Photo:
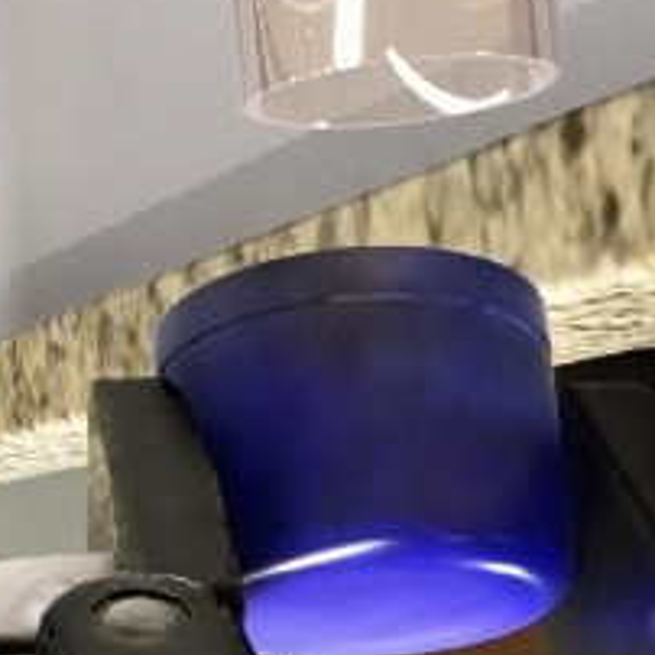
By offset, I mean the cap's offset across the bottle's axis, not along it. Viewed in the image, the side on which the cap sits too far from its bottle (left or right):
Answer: Left
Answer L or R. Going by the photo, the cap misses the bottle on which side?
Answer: L
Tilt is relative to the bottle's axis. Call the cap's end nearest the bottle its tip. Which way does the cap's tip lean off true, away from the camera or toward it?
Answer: Away
